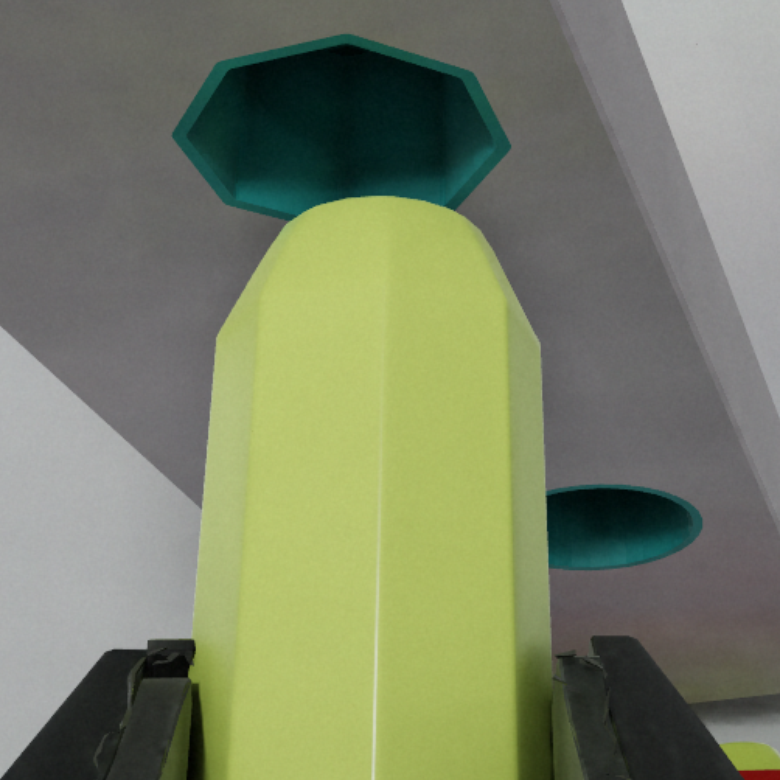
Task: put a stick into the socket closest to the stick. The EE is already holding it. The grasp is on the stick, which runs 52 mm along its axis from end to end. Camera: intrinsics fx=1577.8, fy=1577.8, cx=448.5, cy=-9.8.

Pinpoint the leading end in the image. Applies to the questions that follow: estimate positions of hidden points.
(382, 238)

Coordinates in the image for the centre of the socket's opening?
(342, 141)

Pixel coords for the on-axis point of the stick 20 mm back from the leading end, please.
(374, 559)

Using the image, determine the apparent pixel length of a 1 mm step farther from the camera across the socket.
8.7

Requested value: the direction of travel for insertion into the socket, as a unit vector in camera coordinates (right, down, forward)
[-0.01, -0.75, 0.66]

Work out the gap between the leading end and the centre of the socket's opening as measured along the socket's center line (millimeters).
7

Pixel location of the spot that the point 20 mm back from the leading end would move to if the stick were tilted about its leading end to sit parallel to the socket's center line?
(375, 544)

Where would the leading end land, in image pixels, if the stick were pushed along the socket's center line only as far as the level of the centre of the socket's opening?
(383, 146)

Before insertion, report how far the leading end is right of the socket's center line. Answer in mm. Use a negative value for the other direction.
3

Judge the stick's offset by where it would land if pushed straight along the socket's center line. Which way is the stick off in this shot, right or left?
It's off to the right.

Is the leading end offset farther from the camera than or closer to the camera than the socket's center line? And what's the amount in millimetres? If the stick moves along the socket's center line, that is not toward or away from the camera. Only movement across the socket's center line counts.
0 mm

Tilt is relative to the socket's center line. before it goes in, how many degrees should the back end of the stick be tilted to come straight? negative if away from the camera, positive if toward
+7°

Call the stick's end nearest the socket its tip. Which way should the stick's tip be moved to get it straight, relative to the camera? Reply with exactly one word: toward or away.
away

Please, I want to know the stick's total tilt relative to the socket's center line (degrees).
7
